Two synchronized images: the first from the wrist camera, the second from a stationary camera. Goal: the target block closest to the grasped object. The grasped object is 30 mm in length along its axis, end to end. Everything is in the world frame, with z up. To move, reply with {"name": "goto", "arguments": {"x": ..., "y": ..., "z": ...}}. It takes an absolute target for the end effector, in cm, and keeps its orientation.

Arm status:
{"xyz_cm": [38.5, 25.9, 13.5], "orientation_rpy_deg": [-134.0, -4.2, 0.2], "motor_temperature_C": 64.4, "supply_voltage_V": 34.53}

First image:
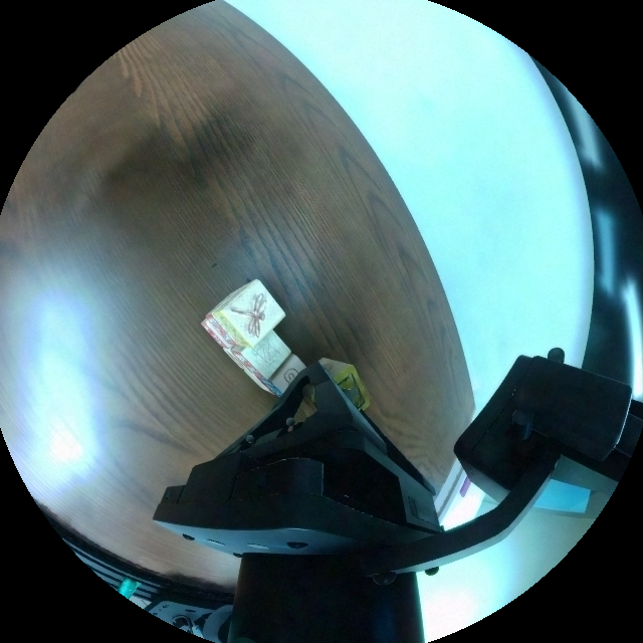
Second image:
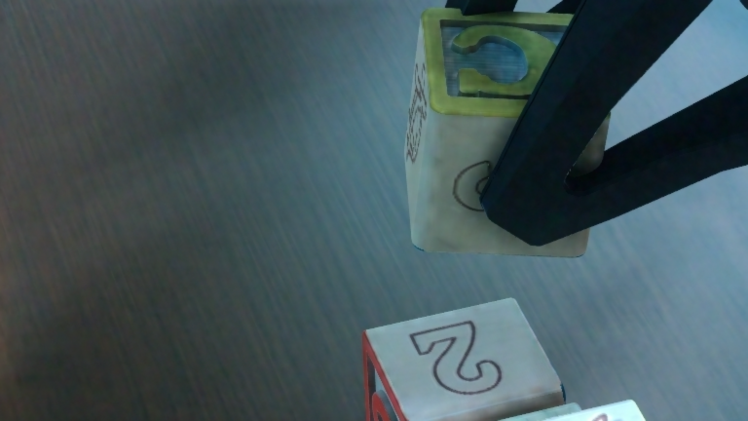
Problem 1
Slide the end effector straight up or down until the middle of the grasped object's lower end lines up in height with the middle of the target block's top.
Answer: {"name": "goto", "arguments": {"x": 38.5, "y": 25.9, "z": 9.5}}
